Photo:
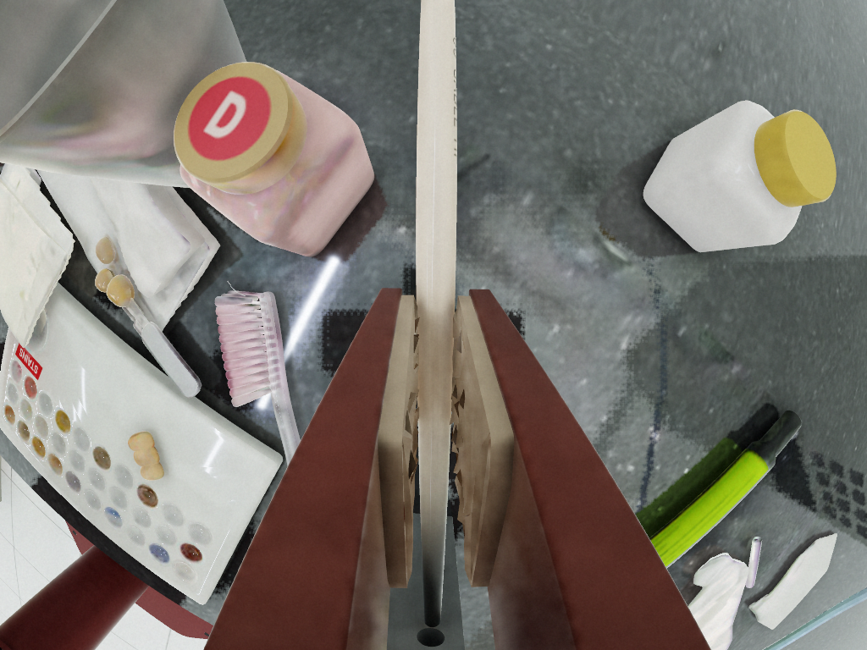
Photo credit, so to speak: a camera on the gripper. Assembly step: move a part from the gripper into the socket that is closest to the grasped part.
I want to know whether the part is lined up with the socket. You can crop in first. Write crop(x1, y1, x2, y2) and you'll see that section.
crop(340, 490, 500, 650)
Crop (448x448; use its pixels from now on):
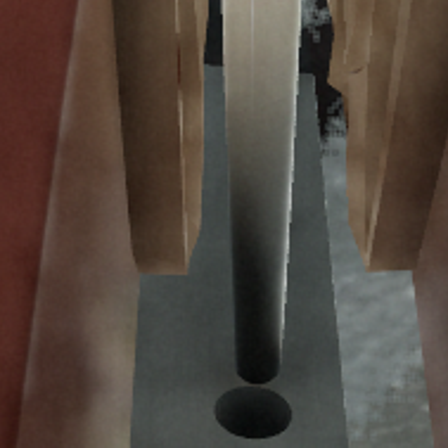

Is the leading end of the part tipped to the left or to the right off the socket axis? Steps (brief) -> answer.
Leading end at x=257, y=375
30 mm back along its center line: x=260, y=152
If it were straight, that would be at x=295, y=119
The difference has a component of 29.9 px to the left
At about 12.89 px/mm, that's 29.9 / 12.89 = 2.3 mm
Its tail end leans asin(2.3 / 30) = 4° that way, so its leading end points to the right
Answer: right

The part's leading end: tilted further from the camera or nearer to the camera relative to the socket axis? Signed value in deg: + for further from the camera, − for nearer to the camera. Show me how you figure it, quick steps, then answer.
If it were straight, the part would be seen about 45° from end-on
It's seen about 36° from end-on
Its tail end leans 45 - 36 = 9° nearer to the camera, so its leading end points further from the camera
Answer: 9

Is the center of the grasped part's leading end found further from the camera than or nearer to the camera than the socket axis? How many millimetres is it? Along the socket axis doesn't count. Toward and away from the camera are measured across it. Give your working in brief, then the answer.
Leading end at x=257, y=375, socket at x=253, y=412
Gap along the axis ≈ 0.3 mm
Pushed straight in, it lands at x=257, y=377
Its miss has a component of 34.7 px further from the camera
Scale that way ≈ 7.4 px/mm
Offset = 34.7 / 7.4 = 4.7 mm
Answer: 4.7 mm further

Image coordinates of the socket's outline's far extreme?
x=257, y=386

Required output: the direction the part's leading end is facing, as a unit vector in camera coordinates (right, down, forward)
[-0.01, 0.97, 0.23]

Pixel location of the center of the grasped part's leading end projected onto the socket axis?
x=253, y=409

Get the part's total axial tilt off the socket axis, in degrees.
10
